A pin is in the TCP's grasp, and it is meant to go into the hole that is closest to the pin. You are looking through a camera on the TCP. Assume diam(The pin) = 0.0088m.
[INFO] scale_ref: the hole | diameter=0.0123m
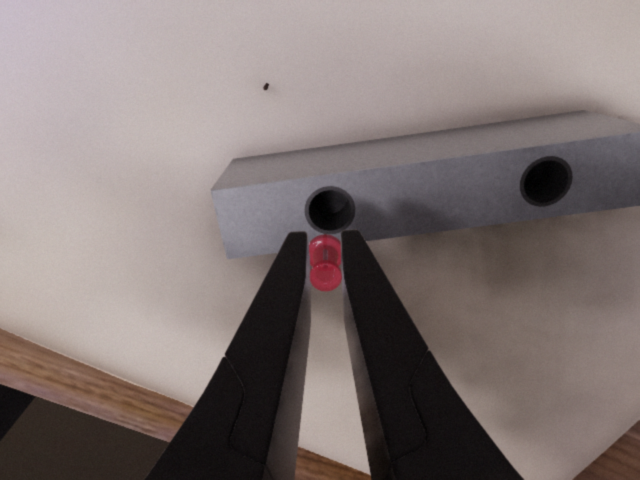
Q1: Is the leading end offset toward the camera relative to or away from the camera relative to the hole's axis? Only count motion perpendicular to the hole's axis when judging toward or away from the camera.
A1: away

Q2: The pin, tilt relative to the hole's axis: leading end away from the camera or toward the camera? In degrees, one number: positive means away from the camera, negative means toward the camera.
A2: -1

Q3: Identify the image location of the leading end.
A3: x=324, y=232

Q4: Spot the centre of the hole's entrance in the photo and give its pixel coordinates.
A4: x=330, y=210

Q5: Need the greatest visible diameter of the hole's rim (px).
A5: 43 px

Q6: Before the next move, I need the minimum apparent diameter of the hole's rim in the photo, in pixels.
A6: 40 px

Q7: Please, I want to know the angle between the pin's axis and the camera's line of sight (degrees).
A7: 23°

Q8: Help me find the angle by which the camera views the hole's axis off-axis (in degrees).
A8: 19°

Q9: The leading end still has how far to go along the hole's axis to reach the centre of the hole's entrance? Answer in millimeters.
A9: 14.7 mm

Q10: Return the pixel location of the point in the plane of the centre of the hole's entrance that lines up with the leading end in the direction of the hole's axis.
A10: x=323, y=213

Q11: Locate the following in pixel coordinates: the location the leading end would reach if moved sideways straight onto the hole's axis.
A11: x=331, y=229
